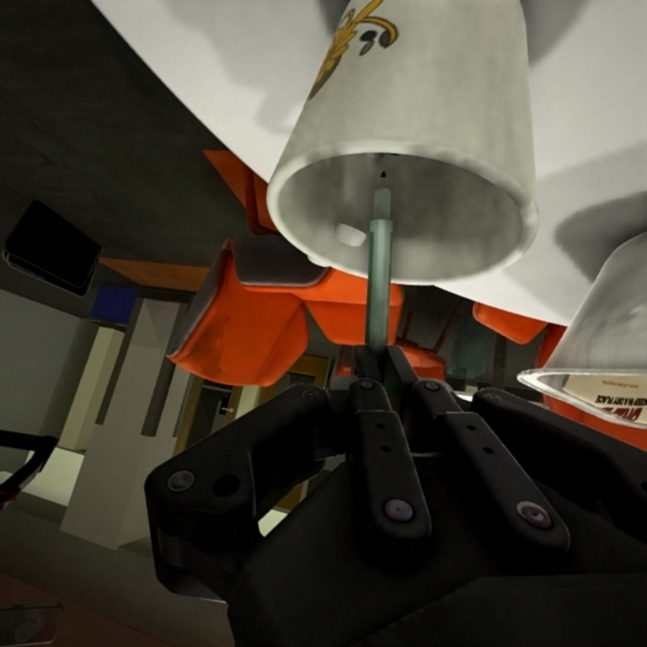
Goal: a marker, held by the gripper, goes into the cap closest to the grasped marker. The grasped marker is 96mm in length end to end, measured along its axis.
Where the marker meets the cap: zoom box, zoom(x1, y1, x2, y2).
zoom(300, 130, 430, 260)
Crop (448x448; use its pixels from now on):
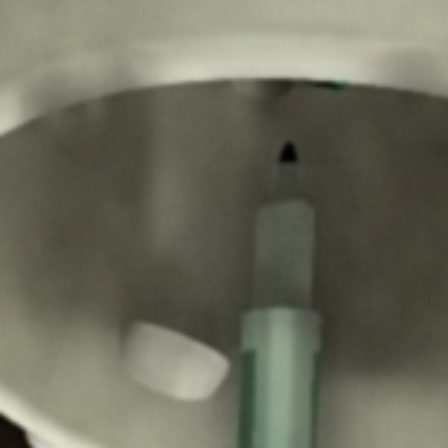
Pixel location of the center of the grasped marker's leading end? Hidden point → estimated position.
(289, 141)
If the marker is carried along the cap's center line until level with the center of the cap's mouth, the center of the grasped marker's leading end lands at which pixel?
(305, 81)
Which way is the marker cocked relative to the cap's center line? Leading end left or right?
left
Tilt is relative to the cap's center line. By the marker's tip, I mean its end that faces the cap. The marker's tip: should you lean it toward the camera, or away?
toward
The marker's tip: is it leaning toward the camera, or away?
away
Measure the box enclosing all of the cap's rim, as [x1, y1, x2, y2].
[278, 71, 336, 87]
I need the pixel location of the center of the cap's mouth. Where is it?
(307, 79)
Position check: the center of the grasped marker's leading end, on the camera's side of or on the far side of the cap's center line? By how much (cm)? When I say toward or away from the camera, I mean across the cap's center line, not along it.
Unclear from this view: somewhere between 0.60 cm to the camera's side and 0.60 cm to the far side. A closer look or another angle would help.
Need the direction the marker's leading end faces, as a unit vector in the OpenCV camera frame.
[0.03, -1.00, -0.07]
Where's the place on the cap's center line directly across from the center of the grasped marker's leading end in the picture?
(290, 140)
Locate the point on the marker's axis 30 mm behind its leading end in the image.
(278, 383)
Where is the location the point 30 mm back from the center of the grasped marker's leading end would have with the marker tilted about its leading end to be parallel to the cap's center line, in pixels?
(225, 378)
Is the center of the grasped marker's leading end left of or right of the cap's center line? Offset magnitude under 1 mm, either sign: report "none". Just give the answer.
none
